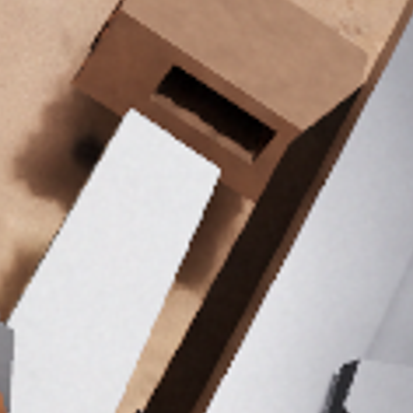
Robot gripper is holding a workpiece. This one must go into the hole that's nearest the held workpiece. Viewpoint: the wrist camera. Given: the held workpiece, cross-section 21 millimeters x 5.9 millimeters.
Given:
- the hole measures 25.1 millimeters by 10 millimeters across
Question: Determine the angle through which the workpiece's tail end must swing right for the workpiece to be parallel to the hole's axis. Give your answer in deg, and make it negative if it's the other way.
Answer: 2
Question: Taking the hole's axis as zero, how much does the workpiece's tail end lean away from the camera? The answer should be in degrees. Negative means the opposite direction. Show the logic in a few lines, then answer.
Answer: If it were straight, the workpiece would be seen about 35° from end-on
It's seen about 38° from end-on
Its tail end leans 38 - 35 = 3° away from the camera, so its leading end points toward the camera
Answer: 3
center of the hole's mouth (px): (213, 115)
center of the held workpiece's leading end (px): (168, 149)
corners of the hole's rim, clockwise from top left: (174, 63), (278, 132), (251, 164), (149, 97)
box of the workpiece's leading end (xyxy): [116, 108, 221, 188]
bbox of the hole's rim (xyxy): [149, 63, 278, 164]
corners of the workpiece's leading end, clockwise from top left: (130, 108), (221, 170), (205, 188), (116, 128)
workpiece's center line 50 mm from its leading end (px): (82, 318)
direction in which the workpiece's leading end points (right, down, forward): [0.28, -0.59, 0.76]
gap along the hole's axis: 15.5 mm
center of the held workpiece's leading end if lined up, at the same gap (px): (196, 155)
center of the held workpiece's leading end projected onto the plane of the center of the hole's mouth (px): (186, 109)
